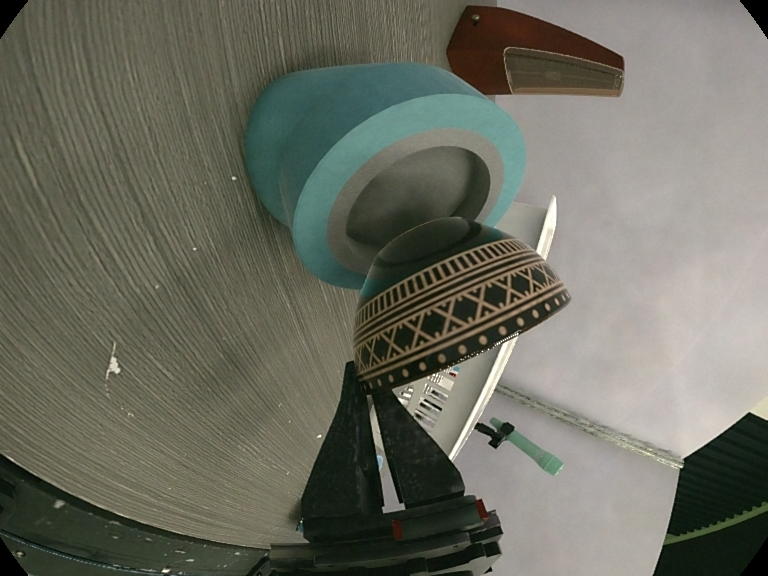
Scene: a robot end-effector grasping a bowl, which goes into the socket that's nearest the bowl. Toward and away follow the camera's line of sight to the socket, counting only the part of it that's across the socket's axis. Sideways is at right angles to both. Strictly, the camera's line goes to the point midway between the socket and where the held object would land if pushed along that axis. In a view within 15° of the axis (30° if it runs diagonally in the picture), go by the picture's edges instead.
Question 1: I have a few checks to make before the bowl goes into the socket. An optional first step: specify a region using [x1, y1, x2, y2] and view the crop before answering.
[300, 80, 610, 390]
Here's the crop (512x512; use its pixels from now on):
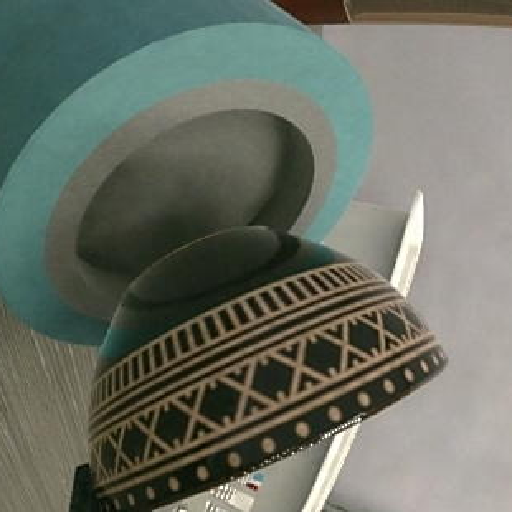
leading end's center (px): (199, 270)
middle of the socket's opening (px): (203, 221)
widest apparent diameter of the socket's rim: 264 px
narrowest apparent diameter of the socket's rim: 162 px
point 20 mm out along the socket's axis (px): (233, 267)
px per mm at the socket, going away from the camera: 1.9
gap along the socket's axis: 8.2 mm
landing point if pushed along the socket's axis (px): (188, 251)

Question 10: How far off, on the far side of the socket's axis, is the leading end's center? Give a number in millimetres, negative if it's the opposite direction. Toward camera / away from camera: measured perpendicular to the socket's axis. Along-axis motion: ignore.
10.0

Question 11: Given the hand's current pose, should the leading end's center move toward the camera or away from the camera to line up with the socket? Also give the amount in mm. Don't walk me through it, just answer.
toward, 10.0 mm

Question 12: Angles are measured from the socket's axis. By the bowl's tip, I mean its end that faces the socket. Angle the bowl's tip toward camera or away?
away

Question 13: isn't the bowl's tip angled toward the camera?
yes

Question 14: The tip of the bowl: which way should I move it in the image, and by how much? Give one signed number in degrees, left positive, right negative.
5°

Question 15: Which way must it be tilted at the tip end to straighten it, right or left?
left
